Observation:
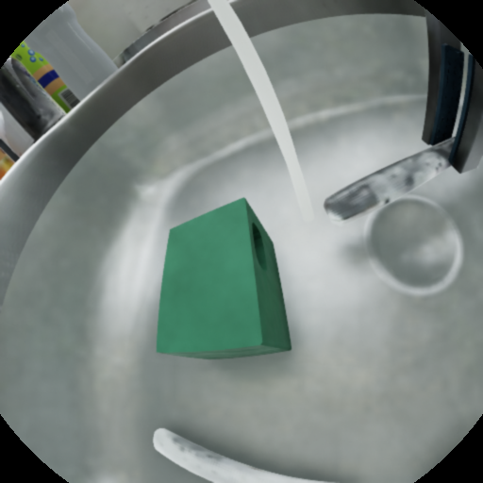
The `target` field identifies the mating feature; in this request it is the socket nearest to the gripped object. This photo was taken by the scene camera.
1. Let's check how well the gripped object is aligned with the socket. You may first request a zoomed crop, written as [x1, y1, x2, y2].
[200, 100, 460, 360]
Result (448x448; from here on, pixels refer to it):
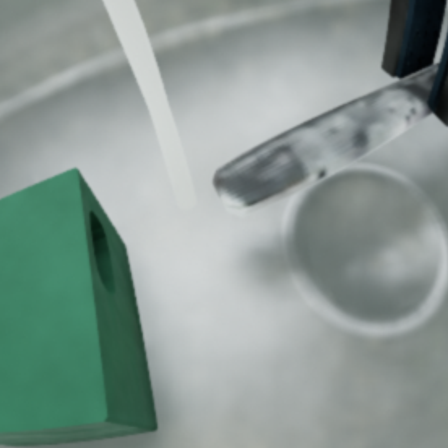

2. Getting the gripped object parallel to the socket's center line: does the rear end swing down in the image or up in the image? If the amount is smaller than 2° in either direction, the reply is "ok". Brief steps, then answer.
Leading end at (219, 196)
50 mm back along its center line: (370, 120)
If it were straight, that would be at (376, 142)
The difference has a component of 21.8 px up in the image
At about 3.74 px/mm, that's 21.8 / 3.74 = 5.8 mm
Its rear end leans asin(5.8 / 50) = 7° that way, so its leading end points down in the image
Answer: Down

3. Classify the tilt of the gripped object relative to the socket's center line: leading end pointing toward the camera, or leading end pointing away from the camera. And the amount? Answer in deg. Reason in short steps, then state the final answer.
If it were straight, the gripped object would be seen about 97° from end-on
It's seen about 96° from end-on
Its rear end leans 97 - 96 = 1° toward the camera, so its leading end points away from the camera
Answer: Away, 1°

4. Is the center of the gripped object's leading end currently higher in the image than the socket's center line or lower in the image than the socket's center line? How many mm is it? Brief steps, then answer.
Leading end at (219, 196), socket at (102, 251)
Gap along the axis ≈ 30.7 mm
Pushed straight in, it lands at (107, 235)
Its miss has a component of 14.2 px up in the image
Scale that way ≈ 4.08 px/mm
Offset = 14.2 / 4.08 = 3.5 mm
Answer: Higher, 3.5 mm

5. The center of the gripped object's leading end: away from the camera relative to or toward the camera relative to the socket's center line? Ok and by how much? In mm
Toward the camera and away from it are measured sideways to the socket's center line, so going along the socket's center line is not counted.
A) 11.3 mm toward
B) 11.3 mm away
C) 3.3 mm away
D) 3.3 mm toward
B

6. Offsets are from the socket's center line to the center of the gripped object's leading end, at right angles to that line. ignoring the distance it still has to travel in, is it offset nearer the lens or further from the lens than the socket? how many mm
further from the lens, 11.3 mm
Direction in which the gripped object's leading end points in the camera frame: [-0.85, 0.42, 0.33]
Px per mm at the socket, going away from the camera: 1.0
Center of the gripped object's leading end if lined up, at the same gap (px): (230, 208)
